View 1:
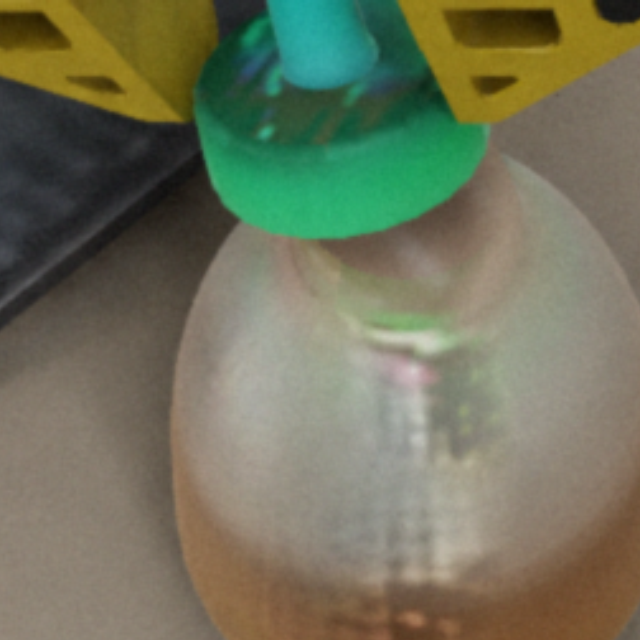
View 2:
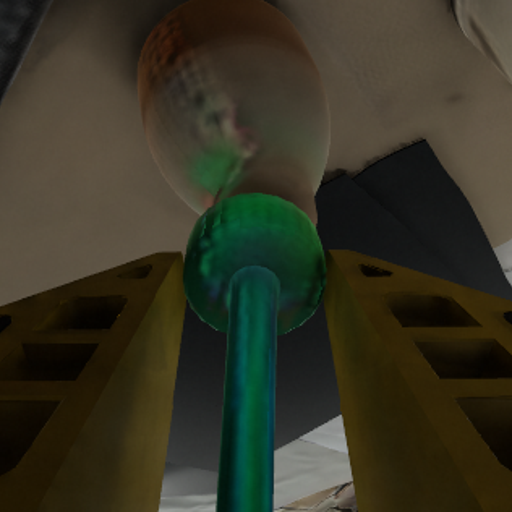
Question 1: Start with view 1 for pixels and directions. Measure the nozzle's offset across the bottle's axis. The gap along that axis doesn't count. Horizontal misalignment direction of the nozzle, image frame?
left

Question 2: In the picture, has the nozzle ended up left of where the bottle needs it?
Yes

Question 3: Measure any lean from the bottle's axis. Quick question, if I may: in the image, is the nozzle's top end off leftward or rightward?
It is off 6.1° leftward.

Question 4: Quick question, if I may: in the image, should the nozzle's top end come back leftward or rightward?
It should come back 6.1° rightward.

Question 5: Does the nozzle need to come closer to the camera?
Yes.

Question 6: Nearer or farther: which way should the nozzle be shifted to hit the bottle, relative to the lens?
Nearer

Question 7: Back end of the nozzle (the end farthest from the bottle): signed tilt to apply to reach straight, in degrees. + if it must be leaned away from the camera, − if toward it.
-19.0°
